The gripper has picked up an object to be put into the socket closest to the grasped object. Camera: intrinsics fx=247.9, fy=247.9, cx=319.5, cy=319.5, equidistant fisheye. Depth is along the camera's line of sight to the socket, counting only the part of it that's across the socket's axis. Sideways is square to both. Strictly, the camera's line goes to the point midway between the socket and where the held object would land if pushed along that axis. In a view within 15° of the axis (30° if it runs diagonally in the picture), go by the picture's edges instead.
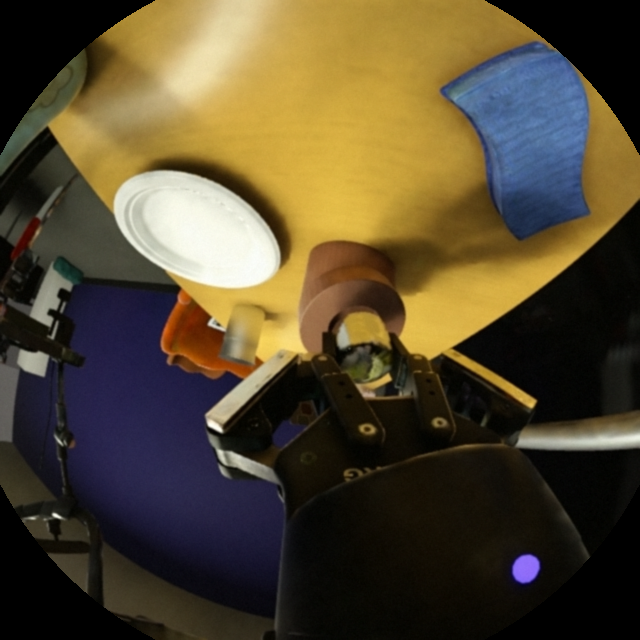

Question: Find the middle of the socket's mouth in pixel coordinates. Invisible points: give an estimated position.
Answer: (354, 328)
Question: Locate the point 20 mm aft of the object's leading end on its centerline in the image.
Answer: (362, 354)
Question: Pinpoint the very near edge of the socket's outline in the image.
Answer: (347, 308)
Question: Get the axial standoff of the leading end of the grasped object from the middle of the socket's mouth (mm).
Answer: 20.8
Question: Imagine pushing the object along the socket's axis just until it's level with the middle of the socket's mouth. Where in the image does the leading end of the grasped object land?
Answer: (352, 316)
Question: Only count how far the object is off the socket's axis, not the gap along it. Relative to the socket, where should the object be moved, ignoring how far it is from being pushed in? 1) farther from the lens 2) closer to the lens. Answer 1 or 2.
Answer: 1
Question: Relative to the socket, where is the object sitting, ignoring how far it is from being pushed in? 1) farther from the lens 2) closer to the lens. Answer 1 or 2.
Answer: 2
